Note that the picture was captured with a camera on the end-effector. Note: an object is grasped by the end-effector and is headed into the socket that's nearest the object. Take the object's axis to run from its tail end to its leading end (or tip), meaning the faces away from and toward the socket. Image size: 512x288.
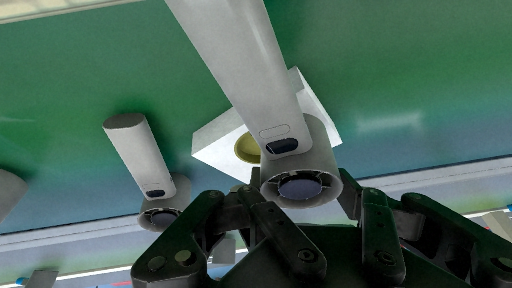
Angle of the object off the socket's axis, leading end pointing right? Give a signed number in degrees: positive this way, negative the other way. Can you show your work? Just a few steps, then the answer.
Leading end at (293, 136)
50 mm back along its center line: (299, 187)
If it were straight, that would be at (308, 188)
The difference has a component of 8.4 px left
At about 1.41 px/mm, that's 8.4 / 1.41 = 6.0 mm
Its tail end leans asin(6.0 / 50) = 7° that way, so its leading end points right
=> 7
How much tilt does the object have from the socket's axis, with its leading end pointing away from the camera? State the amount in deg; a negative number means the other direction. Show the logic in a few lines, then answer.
If it were straight, the object would be seen about 53° from end-on
It's seen about 48° from end-on
Its tail end leans 53 - 48 = 5° toward the camera, so its leading end points away from the camera
=> 5
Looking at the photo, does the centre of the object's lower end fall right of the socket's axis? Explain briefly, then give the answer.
Leading end at (293, 136), socket at (265, 147)
Gap along the axis ≈ 8.9 mm
Pushed straight in, it lands at (290, 128)
Its miss has a component of 28.7 px right
Scale that way ≈ 1.08 px/mm
Offset = 28.7 / 1.08 = 26.6 mm
=> Yes
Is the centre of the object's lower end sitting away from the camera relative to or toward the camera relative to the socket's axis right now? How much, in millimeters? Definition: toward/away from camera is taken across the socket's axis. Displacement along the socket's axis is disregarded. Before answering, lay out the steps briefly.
Leading end at (293, 136), socket at (265, 147)
Gap along the axis ≈ 8.9 mm
Pushed straight in, it lands at (290, 128)
Its miss has a component of 12.9 px toward the camera
Scale that way ≈ 0.65 px/mm
Offset = 12.9 / 0.65 = 19.8 mm
=> Toward, 19.8 mm
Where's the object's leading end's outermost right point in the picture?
(326, 131)
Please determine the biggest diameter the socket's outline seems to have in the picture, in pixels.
59 px
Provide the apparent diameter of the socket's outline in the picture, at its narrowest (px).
34 px
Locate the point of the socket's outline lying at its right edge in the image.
(294, 140)
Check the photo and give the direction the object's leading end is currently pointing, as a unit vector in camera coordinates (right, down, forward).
[0.02, -0.76, 0.65]
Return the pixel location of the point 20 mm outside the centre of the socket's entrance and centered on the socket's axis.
(268, 164)
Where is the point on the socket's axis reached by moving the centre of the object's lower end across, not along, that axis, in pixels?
(267, 154)
